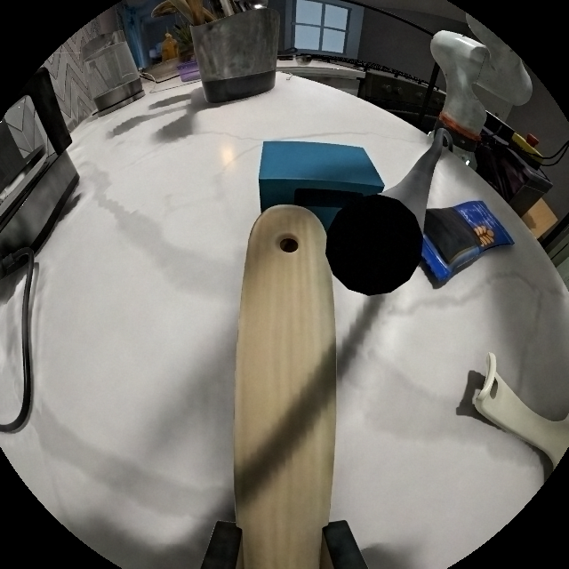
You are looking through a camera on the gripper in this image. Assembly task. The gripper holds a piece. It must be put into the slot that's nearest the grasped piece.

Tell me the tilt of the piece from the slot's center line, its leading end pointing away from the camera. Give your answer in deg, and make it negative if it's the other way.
0
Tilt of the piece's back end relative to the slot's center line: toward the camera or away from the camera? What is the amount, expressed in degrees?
0°
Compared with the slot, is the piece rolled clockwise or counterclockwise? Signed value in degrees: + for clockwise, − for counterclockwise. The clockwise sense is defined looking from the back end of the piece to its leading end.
2
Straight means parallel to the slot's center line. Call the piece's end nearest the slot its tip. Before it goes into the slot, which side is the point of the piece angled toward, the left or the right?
It's angled toward the right.
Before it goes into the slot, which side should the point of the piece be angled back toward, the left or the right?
It should be angled back toward the left.
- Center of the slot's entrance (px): (329,198)
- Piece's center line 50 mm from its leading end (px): (284,336)
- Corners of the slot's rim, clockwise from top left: (294,188), (364,192), (358,209), (293,205)
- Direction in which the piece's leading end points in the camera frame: [0.04, -0.88, 0.47]
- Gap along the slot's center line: 5 mm
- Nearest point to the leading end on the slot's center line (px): (330,206)
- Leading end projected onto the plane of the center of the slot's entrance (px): (289,202)
